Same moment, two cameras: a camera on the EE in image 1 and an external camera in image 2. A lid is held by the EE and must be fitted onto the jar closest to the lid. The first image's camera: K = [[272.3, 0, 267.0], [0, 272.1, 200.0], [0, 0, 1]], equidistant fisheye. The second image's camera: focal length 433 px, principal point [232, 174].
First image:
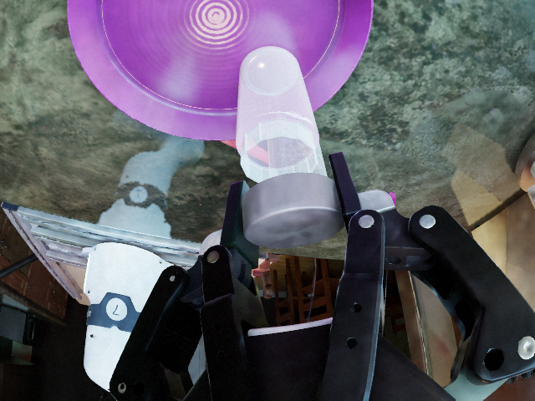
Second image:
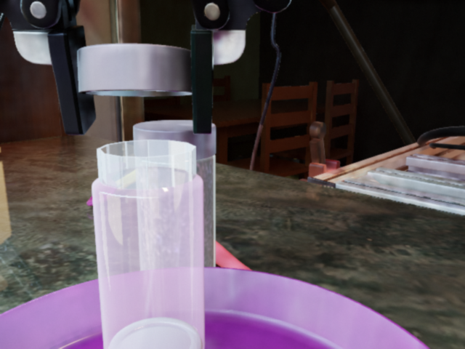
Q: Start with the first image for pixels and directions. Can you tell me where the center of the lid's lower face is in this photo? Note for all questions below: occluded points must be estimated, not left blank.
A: [291, 199]

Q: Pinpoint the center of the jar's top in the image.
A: [279, 163]

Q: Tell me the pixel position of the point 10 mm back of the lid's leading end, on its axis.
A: [294, 220]

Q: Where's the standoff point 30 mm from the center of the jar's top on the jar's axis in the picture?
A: [285, 218]

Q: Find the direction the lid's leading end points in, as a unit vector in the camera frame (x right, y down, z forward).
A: [-0.10, -0.88, 0.47]

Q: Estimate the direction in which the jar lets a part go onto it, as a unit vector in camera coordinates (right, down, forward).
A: [-0.05, -0.83, 0.56]

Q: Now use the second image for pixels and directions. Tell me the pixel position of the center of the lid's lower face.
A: [139, 93]

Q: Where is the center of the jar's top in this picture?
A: [147, 147]

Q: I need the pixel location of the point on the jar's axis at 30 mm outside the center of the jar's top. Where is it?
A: [143, 66]

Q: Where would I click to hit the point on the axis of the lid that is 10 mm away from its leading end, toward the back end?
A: [138, 66]

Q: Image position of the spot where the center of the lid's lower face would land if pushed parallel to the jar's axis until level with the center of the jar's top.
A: [141, 146]

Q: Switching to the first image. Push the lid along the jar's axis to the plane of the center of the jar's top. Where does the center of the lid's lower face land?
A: [287, 165]

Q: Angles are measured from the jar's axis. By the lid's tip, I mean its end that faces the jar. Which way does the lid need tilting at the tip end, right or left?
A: Right

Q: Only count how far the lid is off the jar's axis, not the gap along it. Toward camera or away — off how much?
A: 2.1 mm away from the camera.

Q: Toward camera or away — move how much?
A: 2.1 mm toward the camera.

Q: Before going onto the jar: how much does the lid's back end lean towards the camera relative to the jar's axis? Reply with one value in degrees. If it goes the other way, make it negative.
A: -6

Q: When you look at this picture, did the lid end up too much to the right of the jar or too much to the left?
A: right

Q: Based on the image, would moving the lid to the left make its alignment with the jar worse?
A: No

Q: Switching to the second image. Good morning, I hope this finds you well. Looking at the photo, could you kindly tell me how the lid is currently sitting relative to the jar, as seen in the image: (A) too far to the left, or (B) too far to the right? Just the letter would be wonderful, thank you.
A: A

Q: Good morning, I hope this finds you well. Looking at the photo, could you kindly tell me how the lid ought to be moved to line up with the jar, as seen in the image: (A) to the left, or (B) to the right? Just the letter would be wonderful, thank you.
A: B

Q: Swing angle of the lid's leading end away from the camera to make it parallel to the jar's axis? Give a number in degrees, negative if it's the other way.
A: 7

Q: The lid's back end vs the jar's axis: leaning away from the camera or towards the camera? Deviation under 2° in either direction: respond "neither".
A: away
